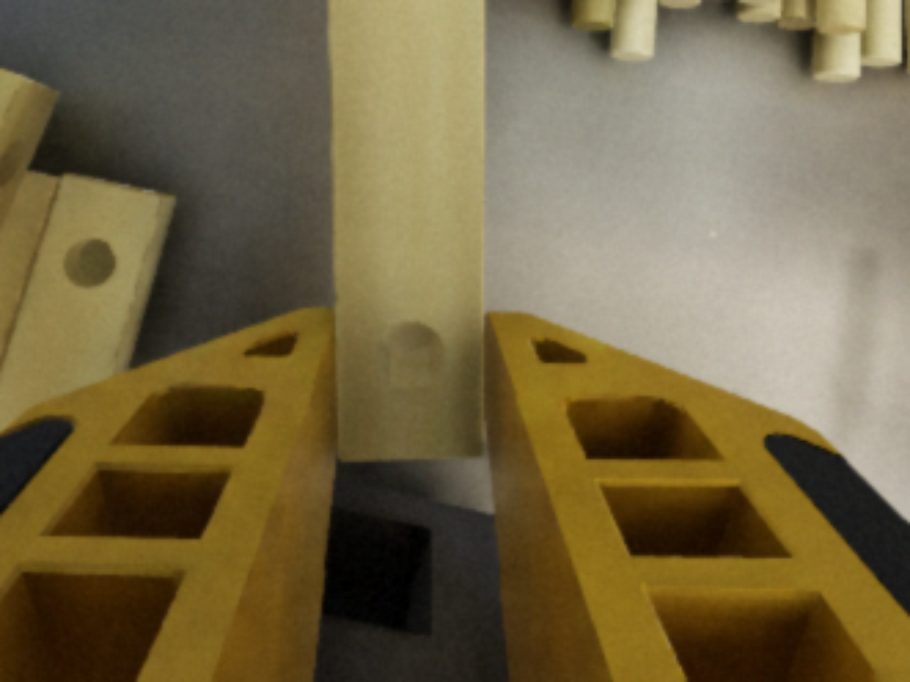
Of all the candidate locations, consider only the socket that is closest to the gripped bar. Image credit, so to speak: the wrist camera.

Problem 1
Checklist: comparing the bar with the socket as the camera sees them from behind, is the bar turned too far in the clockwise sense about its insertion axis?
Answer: No

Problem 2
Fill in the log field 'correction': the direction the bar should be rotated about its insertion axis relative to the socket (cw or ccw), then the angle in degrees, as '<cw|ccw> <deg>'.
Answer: cw 2

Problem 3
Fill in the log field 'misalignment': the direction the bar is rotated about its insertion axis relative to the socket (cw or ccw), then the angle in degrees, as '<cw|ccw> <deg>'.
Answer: ccw 2

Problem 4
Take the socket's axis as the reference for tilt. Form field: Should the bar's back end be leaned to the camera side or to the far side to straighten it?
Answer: The back end should be leaned 8° to the camera side.

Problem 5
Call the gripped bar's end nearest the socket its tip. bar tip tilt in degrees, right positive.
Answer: 17

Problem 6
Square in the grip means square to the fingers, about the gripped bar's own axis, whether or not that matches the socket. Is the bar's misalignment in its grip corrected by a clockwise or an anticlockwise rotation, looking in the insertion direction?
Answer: Clockwise

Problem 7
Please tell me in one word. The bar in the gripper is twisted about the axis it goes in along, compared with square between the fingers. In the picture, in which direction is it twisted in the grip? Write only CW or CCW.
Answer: CCW

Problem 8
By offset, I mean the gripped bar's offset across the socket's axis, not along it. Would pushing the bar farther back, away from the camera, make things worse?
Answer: Yes

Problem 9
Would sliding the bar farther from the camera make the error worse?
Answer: Yes
